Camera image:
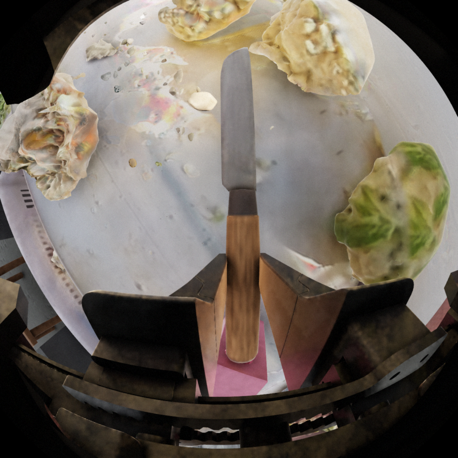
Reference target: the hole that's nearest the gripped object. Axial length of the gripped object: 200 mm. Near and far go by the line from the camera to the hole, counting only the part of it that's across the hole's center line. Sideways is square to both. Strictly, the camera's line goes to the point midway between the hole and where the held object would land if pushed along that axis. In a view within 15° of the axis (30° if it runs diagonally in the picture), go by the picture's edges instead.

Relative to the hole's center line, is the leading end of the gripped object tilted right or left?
Right
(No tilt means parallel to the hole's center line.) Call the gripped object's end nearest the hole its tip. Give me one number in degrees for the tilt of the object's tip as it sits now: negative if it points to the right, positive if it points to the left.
-21°
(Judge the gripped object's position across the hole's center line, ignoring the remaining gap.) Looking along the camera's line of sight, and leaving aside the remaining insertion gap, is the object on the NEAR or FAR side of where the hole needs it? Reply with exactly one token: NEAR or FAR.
NEAR
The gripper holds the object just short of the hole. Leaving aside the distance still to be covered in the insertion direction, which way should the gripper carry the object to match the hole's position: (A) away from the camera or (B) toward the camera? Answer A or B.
A
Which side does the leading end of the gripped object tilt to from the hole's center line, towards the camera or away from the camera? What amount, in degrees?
13° away
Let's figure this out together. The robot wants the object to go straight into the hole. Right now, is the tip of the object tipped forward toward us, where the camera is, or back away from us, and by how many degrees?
Back away from us, 13 degrees.
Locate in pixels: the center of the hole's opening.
(239, 355)
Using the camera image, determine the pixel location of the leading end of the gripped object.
(241, 357)
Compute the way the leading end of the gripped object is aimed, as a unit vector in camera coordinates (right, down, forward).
[0.02, 0.99, 0.15]
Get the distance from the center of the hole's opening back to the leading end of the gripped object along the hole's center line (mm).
4.7
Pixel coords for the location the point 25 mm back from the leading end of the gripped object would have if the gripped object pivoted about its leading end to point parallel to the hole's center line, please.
(258, 331)
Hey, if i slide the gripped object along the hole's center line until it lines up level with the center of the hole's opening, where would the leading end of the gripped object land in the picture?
(238, 361)
